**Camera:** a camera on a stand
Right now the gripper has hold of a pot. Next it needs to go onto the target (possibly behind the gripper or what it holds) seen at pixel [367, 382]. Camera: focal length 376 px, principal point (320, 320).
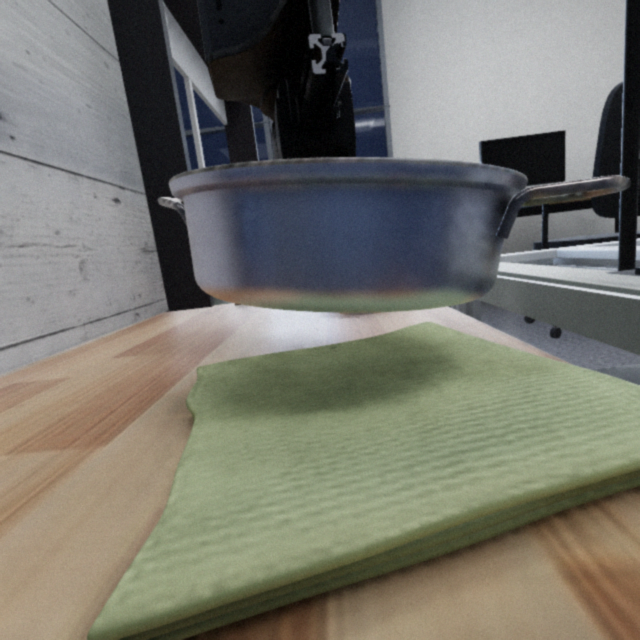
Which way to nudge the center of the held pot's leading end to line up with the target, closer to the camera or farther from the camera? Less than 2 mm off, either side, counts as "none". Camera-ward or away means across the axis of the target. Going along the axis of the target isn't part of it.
closer

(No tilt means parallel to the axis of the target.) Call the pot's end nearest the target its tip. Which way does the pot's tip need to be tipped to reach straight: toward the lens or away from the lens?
Toward the lens, by 2°.

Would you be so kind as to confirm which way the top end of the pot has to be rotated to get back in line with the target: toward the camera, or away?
Away

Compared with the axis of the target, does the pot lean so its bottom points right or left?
left

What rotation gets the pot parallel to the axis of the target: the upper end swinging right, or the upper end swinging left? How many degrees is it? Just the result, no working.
7° left

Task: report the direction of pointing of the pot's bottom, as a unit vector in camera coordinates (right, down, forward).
[0.00, 0.97, 0.22]

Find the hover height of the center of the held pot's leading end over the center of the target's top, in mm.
25.2

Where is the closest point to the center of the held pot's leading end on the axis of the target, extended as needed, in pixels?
(358, 293)

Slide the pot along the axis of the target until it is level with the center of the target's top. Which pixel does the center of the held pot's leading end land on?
(350, 363)

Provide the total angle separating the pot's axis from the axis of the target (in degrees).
7
